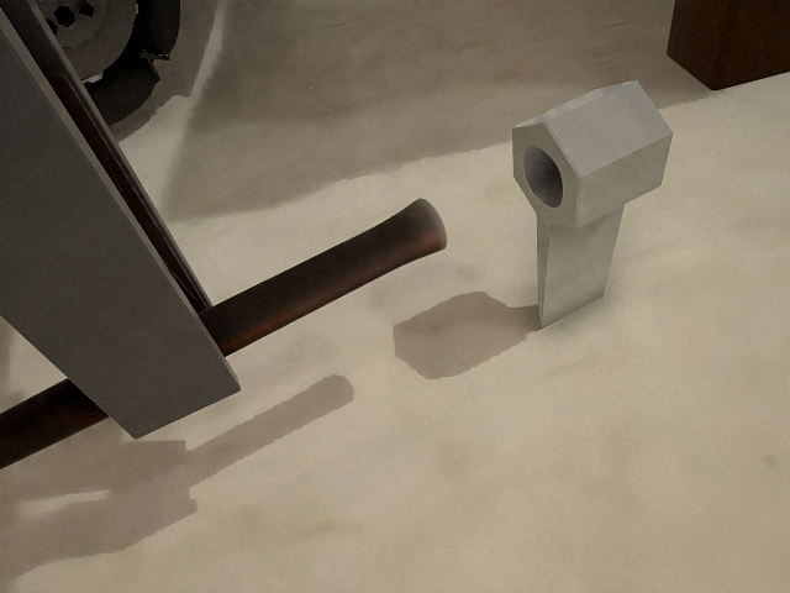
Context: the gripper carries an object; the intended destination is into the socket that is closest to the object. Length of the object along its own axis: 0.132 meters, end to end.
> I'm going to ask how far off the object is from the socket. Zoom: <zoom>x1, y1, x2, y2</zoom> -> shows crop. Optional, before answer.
<zoom>270, 20, 690, 440</zoom>
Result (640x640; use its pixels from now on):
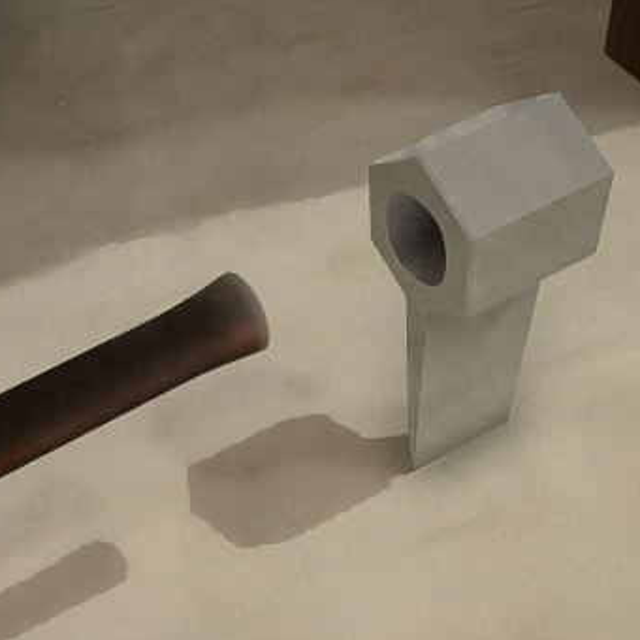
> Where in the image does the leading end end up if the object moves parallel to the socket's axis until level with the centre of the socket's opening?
(408, 233)
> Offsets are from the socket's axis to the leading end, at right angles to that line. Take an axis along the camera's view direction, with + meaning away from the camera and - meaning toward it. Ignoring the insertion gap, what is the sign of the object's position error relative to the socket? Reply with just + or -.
+
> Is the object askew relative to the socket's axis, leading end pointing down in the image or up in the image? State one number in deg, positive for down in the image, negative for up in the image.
-1
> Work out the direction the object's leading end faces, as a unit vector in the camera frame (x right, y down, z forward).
[0.88, -0.46, 0.16]
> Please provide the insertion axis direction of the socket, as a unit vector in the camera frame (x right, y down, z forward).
[0.88, -0.44, 0.16]
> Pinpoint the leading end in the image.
(254, 307)
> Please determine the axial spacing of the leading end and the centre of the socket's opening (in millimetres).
25 mm
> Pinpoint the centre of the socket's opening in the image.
(415, 239)
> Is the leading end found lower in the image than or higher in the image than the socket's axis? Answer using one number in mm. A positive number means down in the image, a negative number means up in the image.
-1
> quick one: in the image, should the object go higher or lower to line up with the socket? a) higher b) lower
b
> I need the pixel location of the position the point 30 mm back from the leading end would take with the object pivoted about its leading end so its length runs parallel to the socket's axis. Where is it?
(55, 401)
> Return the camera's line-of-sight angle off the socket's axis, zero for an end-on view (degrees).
62 degrees
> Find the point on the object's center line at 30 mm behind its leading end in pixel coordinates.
(57, 406)
